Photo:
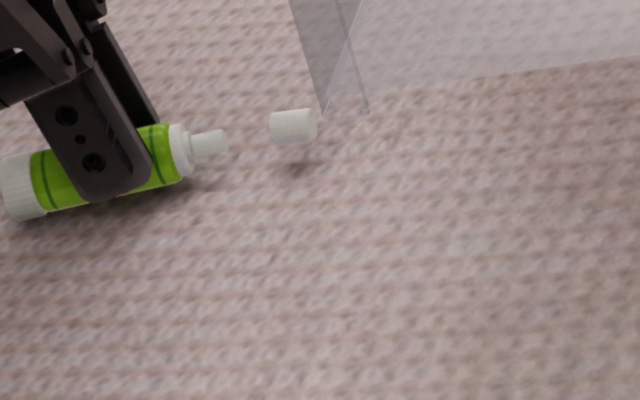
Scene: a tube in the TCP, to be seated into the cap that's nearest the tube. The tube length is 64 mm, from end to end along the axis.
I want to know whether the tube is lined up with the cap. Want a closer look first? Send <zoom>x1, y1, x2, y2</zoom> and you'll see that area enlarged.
<zoom>100, 30, 290, 220</zoom>
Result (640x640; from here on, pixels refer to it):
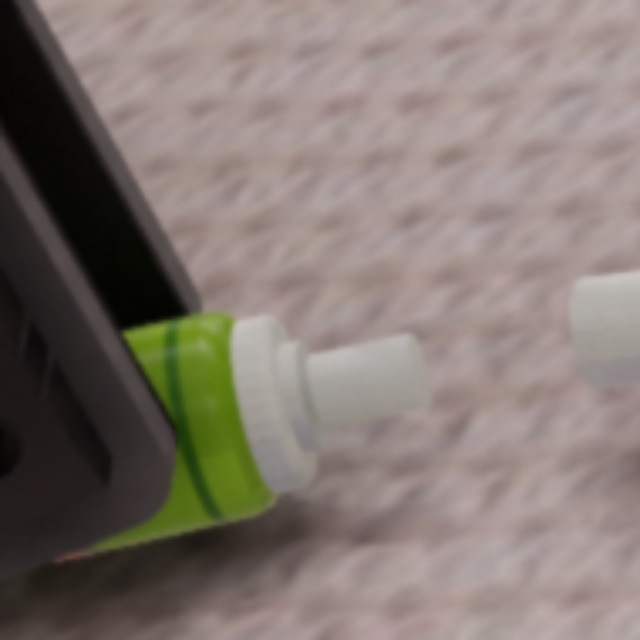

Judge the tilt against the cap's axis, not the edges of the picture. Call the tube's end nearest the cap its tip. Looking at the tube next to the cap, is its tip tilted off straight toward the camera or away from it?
Its tip is tilted off away from the camera.

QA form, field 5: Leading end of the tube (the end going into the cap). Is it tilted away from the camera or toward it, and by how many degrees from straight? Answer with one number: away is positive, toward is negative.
8.9°

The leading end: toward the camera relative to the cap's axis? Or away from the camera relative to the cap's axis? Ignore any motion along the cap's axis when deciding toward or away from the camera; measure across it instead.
Toward

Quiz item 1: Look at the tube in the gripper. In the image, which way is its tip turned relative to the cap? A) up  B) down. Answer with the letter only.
A
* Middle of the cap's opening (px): (588, 333)
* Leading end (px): (419, 370)
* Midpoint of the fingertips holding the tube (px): (49, 392)
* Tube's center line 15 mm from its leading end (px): (248, 409)
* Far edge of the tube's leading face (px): (426, 369)
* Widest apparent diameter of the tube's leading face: 77 px
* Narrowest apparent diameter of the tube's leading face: 14 px
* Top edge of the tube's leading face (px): (410, 332)
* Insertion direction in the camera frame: [0.95, -0.11, -0.30]
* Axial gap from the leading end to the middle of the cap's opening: 14.4 mm
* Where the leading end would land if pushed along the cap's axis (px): (582, 349)
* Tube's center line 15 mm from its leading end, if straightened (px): (252, 391)
